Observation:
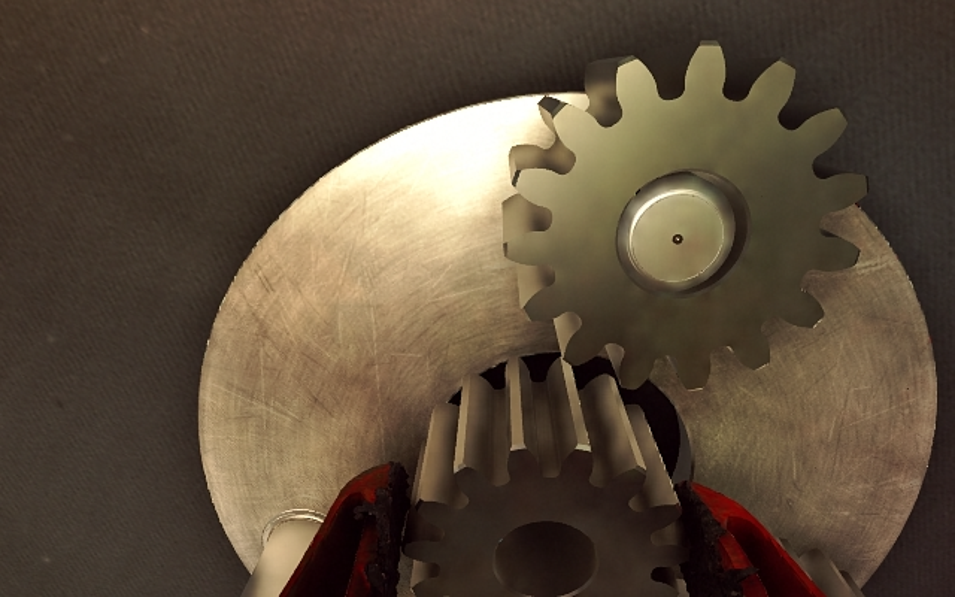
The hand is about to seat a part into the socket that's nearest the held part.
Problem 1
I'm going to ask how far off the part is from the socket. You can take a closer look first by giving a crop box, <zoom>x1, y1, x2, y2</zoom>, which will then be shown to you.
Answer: <zoom>190, 77, 710, 597</zoom>
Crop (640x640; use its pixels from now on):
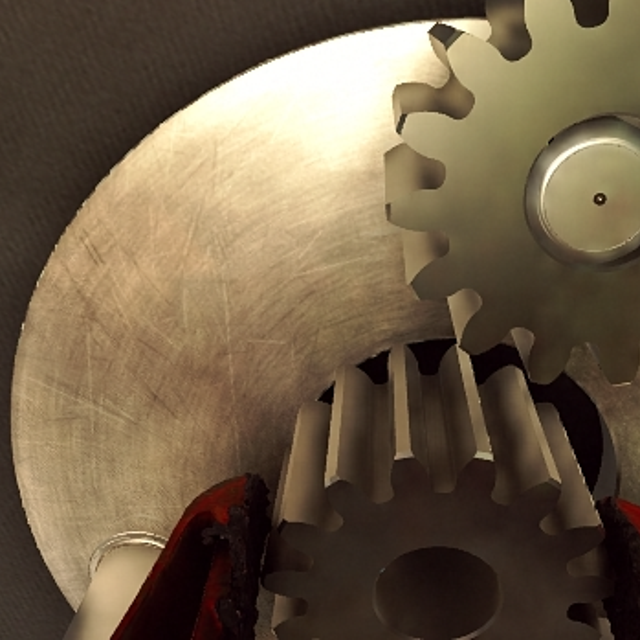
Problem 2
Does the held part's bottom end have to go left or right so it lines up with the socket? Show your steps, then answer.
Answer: Leading end at (425, 465), socket at (451, 487)
Gap along the axis ≈ 1.2 mm
Pushed straight in, it lands at (424, 460)
Its miss has a component of 22.8 px left
Scale that way ≈ 6.51 px/mm
Offset = 22.8 / 6.51 = 3.5 mm
=> right
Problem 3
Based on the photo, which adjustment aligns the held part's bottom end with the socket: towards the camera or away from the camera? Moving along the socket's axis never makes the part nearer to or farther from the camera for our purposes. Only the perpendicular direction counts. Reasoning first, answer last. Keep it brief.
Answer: Leading end at (425, 465), socket at (451, 487)
Gap along the axis ≈ 1.2 mm
Pushed straight in, it lands at (424, 460)
Its miss has a component of 29.5 px towards the camera
Scale that way ≈ 5.45 px/mm
Offset = 29.5 / 5.45 = 5.4 mm
=> away
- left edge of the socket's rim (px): (289, 503)
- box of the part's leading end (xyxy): [286, 342, 567, 571]
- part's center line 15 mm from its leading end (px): (432, 536)
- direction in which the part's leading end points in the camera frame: [0.03, -0.39, 0.92]
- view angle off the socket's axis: 37°
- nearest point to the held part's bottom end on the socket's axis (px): (452, 492)
